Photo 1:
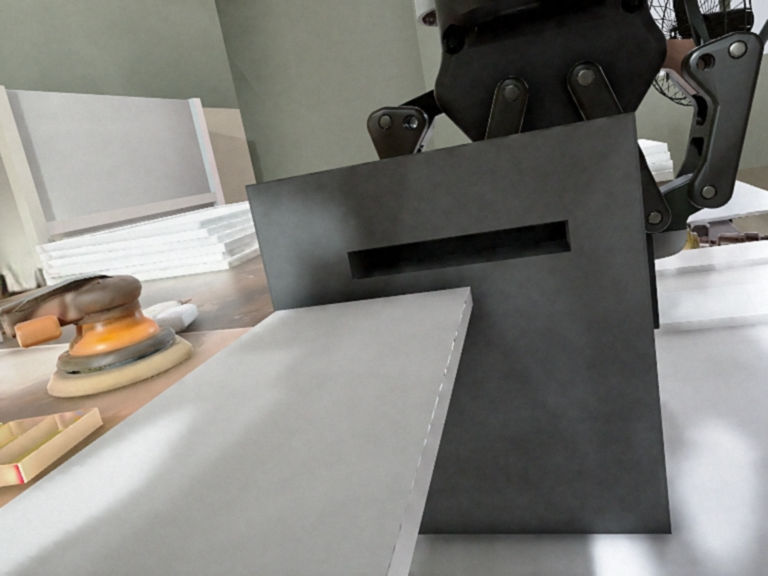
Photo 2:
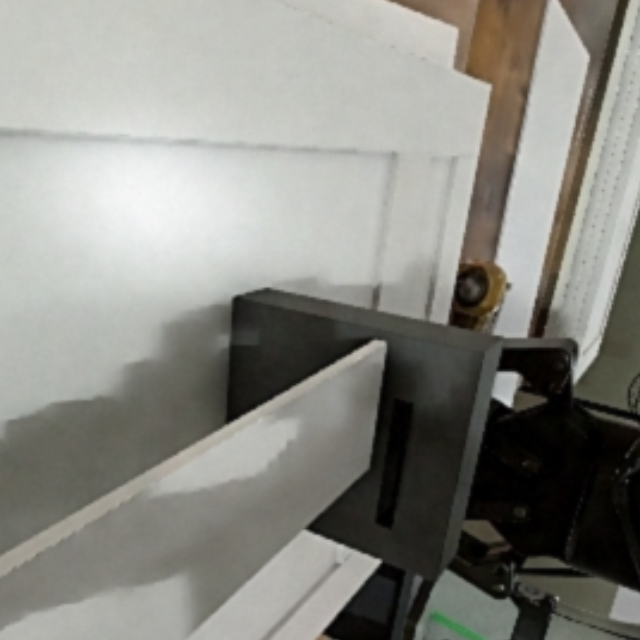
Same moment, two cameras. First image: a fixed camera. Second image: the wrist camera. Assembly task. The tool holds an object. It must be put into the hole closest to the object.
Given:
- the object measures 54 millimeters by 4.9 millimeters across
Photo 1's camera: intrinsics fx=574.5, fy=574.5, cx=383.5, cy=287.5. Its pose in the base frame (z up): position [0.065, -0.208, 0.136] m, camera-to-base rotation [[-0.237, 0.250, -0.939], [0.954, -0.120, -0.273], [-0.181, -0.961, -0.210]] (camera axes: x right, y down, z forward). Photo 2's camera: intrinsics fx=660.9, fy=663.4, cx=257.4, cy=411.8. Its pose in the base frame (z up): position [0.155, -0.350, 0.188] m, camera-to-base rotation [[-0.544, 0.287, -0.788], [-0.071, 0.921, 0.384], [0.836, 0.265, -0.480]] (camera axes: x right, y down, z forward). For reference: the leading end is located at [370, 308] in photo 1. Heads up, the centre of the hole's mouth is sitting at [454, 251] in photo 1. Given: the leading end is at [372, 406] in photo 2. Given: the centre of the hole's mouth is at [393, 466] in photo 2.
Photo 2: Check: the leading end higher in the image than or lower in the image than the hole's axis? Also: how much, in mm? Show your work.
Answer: Leading end at [372, 406], hole at [393, 466]
Gap along the axis ≈ 3.3 mm
Pushed straight in, it lands at [375, 403]
Its miss has a component of 57.6 px up in the image
Scale that way ≈ 2.32 px/mm
Offset = 57.6 / 2.32 = 24.8 mm
Answer: 24.8 mm higher
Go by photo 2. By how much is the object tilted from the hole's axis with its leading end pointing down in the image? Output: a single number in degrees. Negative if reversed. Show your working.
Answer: Leading end at [372, 406]
50 mm back along its center line: [312, 452]
If it were straight, that would be at [311, 447]
The difference has a component of 4.1 px down in the image
At about 2.74 px/mm, that's 4.1 / 2.74 = 1.5 mm
Its rear end leans asin(1.5 / 50) = 2° that way, so its leading end points up in the image
Answer: -2
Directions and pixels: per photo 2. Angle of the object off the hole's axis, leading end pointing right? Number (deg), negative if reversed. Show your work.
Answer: Leading end at [372, 406]
50 mm back along its center line: [312, 452]
If it were straight, that would be at [311, 447]
The difference has a component of 0.6 px right
At about 2.69 px/mm, that's 0.6 / 2.69 = 0.2 mm
Its rear end leans asin(0.2 / 50) = 0° that way
Answer: 0
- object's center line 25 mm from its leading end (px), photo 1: [344, 338]
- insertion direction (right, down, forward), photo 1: [0.24, -0.25, 0.94]
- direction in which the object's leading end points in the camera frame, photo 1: [0.21, -0.24, 0.95]
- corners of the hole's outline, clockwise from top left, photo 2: [394, 398], [413, 403], [391, 529], [374, 523]
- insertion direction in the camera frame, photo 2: [0.54, -0.29, 0.79]
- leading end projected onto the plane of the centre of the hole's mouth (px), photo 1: [373, 304]
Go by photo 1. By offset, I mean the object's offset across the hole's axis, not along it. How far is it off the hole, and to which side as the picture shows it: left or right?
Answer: 21.4 mm to the left
